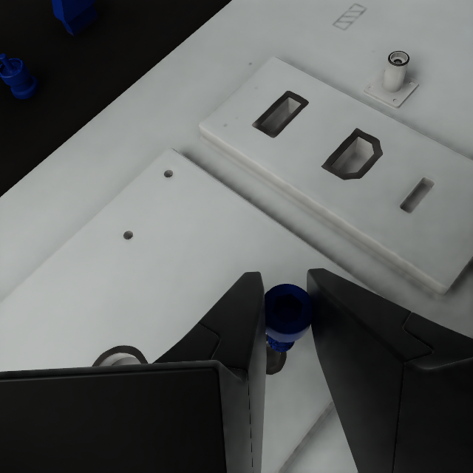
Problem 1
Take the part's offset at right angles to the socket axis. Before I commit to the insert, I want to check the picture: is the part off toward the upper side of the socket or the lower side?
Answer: It's off toward the upper side in the picture.
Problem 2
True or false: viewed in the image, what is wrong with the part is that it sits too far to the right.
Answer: True
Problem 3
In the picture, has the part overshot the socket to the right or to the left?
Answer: It has overshot to the right.
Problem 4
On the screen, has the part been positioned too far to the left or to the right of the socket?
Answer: It has been positioned too far to the right.
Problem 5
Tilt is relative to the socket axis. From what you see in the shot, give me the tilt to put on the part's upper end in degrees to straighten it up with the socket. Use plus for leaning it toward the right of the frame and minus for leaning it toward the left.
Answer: -5°
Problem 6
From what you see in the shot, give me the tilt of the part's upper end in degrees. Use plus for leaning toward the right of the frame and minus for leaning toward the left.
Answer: 5°
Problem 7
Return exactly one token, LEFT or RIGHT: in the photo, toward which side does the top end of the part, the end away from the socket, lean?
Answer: RIGHT
